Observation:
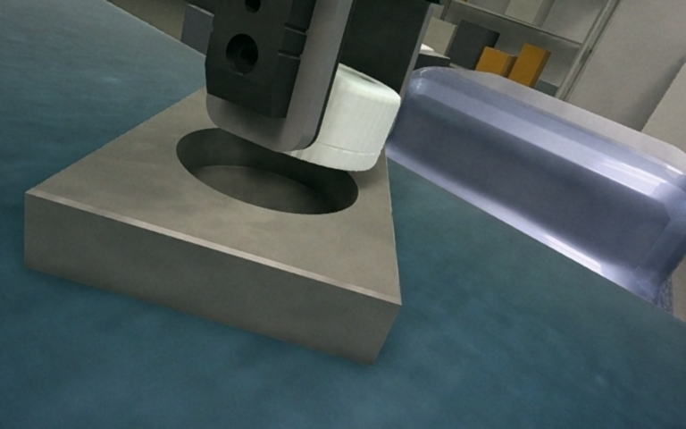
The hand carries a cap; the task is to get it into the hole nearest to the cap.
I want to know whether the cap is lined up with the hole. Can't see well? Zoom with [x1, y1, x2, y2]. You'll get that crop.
[70, 0, 460, 390]
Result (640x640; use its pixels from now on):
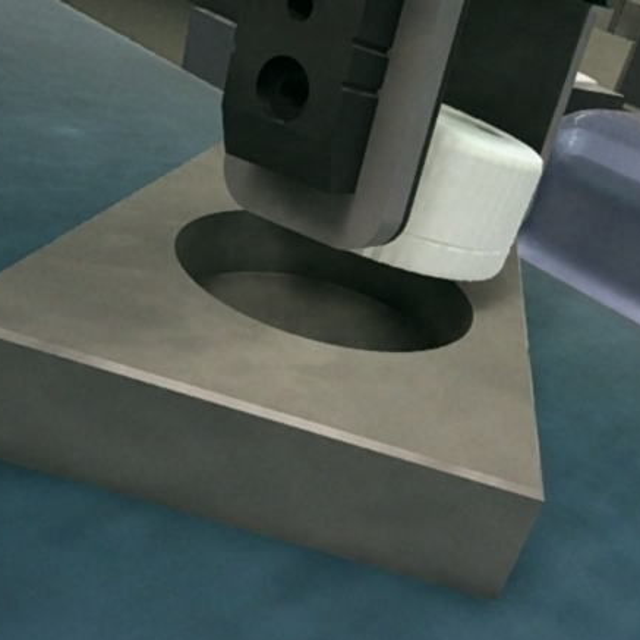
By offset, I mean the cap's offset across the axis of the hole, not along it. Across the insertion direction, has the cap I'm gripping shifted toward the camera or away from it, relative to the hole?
It has shifted away from the camera.
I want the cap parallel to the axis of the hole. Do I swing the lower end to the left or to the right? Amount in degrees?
Right, 4 deg
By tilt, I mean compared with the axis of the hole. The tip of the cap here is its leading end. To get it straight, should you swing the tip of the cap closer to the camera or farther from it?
farther
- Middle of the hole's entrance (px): (331, 272)
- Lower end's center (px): (372, 219)
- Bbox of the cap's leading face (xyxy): [235, 163, 499, 282]
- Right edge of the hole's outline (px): (473, 313)
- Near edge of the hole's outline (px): (310, 339)
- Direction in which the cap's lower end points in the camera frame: [-0.37, 0.86, 0.35]
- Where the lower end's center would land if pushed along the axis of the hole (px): (362, 254)
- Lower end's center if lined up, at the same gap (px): (342, 234)
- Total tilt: 6 deg
